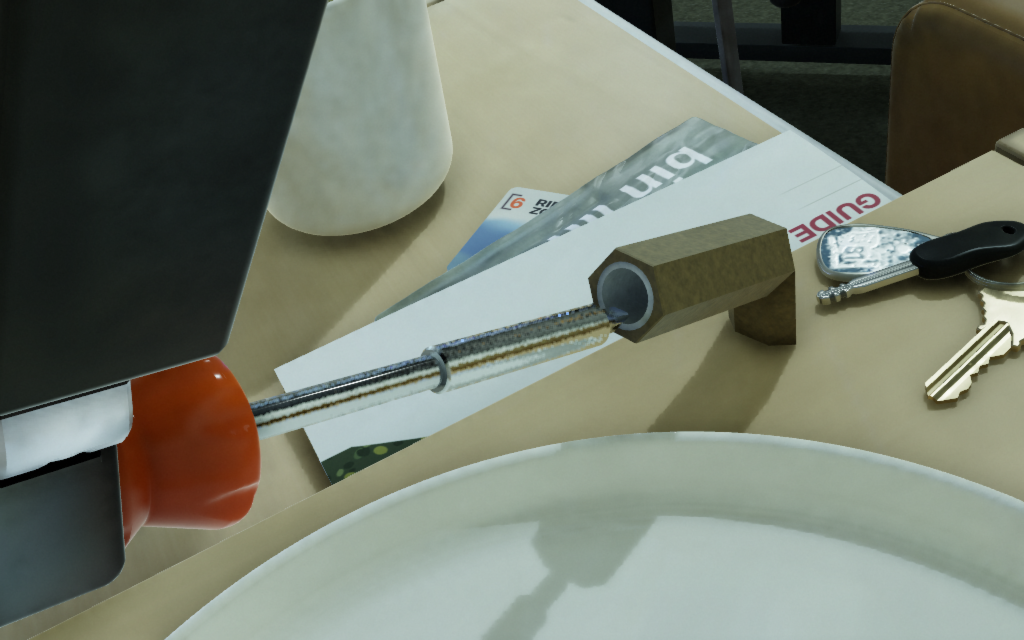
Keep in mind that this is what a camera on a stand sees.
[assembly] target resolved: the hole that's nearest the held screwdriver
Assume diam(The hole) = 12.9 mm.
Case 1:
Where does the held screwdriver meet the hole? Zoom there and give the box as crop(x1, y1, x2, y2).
crop(550, 250, 690, 390)
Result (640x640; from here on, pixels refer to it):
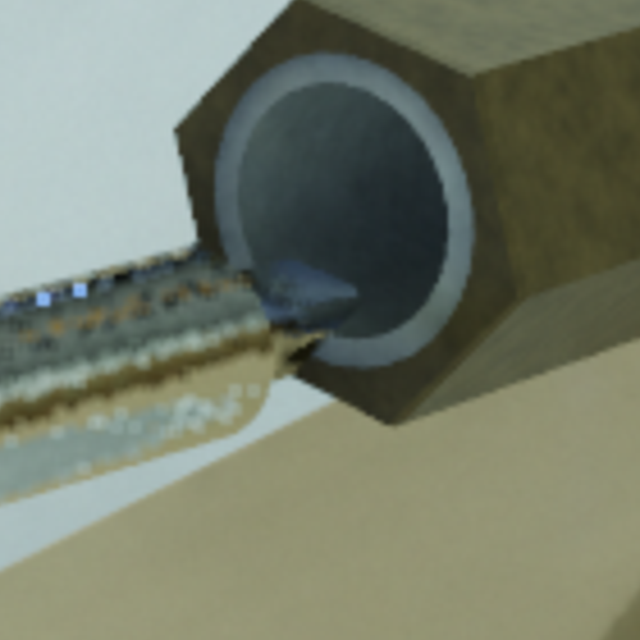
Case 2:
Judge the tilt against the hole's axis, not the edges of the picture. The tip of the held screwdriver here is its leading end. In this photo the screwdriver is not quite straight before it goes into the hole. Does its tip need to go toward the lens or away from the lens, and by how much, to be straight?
Away from the lens, 3°
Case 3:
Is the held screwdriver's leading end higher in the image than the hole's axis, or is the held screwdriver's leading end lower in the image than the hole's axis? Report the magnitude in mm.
lower, 4.4 mm
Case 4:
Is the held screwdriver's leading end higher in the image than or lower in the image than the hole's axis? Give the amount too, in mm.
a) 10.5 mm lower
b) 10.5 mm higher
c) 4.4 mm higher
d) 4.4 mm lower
d
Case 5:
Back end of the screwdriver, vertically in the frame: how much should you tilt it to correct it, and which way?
2°, down
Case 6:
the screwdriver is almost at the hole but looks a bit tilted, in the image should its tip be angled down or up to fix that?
its tip should be angled up.
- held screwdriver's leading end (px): (355, 298)
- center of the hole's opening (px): (341, 211)
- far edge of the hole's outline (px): (245, 242)
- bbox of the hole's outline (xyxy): [237, 83, 448, 338]
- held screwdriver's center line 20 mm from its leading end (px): (79, 377)
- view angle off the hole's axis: 38 deg
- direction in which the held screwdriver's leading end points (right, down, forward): [0.72, -0.19, 0.67]
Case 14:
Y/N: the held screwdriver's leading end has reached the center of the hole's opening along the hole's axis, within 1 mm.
yes
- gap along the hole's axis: 0.3 mm
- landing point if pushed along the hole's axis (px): (358, 297)
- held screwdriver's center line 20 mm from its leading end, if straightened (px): (101, 383)
